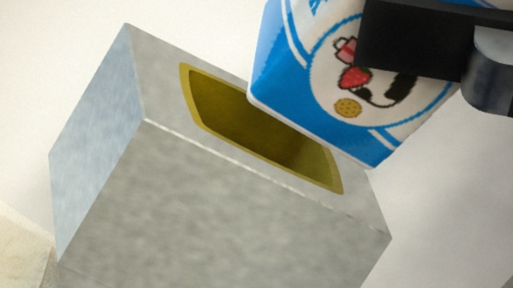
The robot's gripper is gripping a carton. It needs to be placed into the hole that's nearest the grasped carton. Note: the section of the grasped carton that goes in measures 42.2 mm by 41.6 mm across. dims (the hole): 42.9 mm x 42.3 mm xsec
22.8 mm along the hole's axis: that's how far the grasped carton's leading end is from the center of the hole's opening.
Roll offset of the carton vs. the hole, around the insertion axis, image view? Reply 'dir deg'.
cw 2

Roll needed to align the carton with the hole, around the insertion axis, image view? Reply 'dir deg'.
ccw 2

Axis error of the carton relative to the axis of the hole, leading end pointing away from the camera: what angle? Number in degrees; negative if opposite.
21

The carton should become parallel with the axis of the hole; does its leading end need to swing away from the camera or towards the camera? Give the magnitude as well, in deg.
Towards, 21°

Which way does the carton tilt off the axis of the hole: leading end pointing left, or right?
Left

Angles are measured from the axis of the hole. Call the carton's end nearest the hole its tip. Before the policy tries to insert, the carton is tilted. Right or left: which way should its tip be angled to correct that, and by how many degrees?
Right, 10 degrees

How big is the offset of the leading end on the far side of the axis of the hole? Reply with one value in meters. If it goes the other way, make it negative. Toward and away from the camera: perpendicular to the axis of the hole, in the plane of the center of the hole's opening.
-0.0211

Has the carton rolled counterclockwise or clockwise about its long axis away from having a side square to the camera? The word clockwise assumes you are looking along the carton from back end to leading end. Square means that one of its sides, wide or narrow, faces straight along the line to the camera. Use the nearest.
Counterclockwise
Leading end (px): x=314, y=89
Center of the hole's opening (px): x=260, y=127
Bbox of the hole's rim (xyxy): [184, 63, 339, 193]
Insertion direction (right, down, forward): [-0.49, 0.80, 0.34]
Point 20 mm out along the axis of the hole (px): x=297, y=66
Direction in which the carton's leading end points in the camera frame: [-0.53, 0.55, 0.65]
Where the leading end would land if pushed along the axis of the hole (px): x=270, y=161
